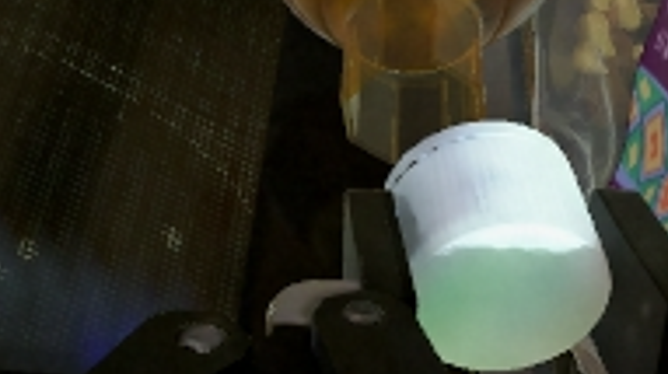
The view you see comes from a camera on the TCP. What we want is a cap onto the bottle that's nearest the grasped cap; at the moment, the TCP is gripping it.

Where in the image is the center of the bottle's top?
x=414, y=115
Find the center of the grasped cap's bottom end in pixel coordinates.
x=476, y=196
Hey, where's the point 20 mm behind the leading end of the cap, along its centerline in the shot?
x=494, y=286
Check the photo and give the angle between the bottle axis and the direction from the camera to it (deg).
42 deg
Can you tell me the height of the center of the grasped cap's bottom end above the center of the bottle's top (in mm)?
18 mm
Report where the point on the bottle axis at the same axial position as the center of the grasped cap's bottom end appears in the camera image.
x=413, y=189
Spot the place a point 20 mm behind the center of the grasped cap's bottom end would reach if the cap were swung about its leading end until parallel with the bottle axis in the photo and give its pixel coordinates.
x=481, y=295
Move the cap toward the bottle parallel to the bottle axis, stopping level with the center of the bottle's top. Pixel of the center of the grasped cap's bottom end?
x=472, y=122
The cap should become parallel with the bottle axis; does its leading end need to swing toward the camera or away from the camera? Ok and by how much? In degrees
Toward, 5 deg
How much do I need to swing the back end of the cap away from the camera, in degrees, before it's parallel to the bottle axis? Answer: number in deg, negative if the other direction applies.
5
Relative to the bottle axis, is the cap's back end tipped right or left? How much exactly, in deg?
Right, 5 deg
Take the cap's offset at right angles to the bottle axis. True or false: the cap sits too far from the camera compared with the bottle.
True
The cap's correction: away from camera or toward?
Toward the camera.
